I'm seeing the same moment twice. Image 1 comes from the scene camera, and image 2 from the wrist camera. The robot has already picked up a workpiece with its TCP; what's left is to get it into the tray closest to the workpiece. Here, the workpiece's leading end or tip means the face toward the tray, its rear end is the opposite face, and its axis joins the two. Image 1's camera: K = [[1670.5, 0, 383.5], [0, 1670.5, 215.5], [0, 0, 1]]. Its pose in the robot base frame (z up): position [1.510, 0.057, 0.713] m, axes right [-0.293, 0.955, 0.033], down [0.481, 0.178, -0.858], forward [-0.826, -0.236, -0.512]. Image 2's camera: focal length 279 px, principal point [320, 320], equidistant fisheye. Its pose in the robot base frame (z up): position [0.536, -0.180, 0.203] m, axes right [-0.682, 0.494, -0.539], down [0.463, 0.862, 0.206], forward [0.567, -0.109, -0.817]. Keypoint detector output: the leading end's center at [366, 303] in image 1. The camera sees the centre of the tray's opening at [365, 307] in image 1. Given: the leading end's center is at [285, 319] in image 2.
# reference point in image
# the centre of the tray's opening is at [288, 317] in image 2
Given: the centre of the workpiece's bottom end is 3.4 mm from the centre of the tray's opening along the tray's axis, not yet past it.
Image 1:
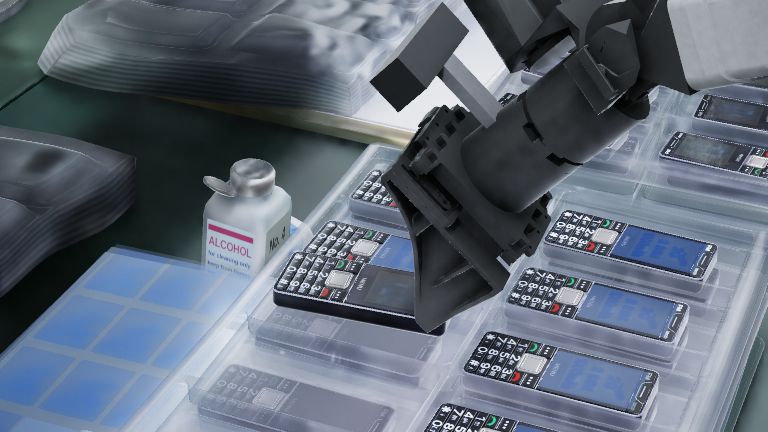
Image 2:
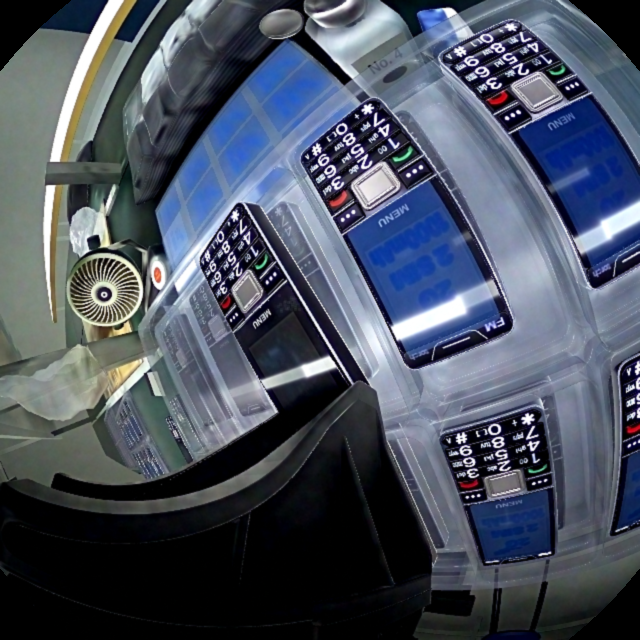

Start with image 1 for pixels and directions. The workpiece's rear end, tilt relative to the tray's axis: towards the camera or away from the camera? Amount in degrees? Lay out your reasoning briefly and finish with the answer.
If it were straight, the workpiece would be seen about 56° from end-on
It's seen about 56° from end-on
Its rear end leans 56 - 56 = 0°
Answer: 0°

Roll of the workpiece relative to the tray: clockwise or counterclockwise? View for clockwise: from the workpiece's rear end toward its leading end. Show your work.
Across its leading end, its midline runs from [284, 287] to [451, 319]
Matched to the tray, that would run from [287, 282] to [448, 323]
So it's rolled about 6° counterclockwise
Answer: counterclockwise

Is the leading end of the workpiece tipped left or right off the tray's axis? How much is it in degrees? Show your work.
Leading end at [366, 303]
10 mm back along its center line: [367, 290]
If it were straight, that would be at [367, 290]
The difference has a component of 0.1 px right
At about 1.52 px/mm, that's 0.1 / 1.52 = 0.1 mm
Its rear end leans asin(0.1 / 10) = 1° that way, so its leading end points left
Answer: 1° left
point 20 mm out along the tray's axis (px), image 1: [366, 282]
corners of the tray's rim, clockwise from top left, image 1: [292, 253], [488, 300], [446, 367], [240, 314]
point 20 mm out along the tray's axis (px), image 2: [261, 326]
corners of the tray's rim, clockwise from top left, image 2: [284, 158], [418, 423], [296, 446], [204, 246]
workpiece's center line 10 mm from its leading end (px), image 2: [271, 323]
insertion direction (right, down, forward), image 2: [0.54, -0.21, 0.82]
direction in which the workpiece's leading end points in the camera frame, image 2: [0.54, -0.22, 0.81]
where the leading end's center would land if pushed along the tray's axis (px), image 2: [289, 318]
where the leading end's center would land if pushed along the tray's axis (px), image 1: [366, 307]
